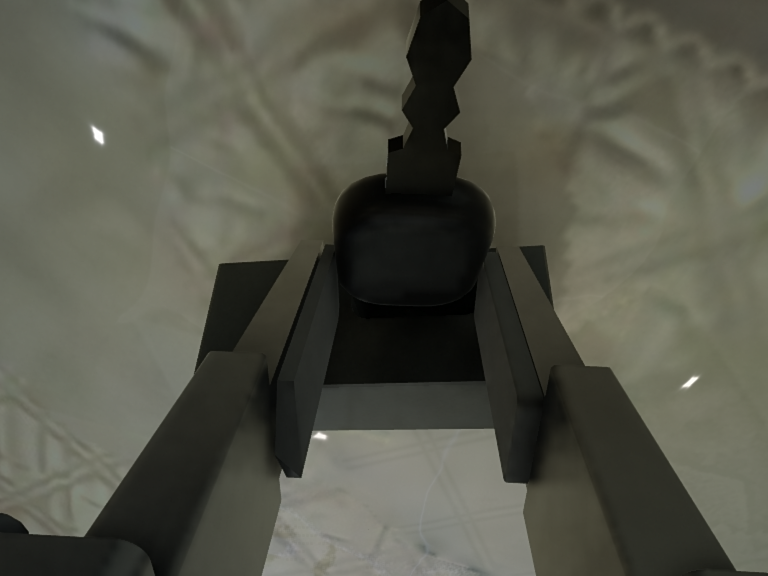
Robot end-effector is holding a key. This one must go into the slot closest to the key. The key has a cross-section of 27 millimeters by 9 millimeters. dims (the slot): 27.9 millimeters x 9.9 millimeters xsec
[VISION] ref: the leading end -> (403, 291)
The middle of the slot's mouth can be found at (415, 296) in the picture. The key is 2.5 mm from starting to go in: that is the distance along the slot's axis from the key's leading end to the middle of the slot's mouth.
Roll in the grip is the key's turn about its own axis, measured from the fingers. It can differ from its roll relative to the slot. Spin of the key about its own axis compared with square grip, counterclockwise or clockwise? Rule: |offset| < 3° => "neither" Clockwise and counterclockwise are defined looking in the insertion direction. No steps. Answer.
neither
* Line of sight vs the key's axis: 26°

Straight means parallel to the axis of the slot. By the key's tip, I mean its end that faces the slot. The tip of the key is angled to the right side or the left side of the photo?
It is angled to the left side.

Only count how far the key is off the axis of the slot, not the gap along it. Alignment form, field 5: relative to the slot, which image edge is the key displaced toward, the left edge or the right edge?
Left edge
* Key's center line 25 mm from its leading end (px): (413, 227)
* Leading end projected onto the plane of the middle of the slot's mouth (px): (404, 297)

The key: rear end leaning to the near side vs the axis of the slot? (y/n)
Yes
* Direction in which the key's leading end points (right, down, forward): [-0.04, 0.44, 0.90]
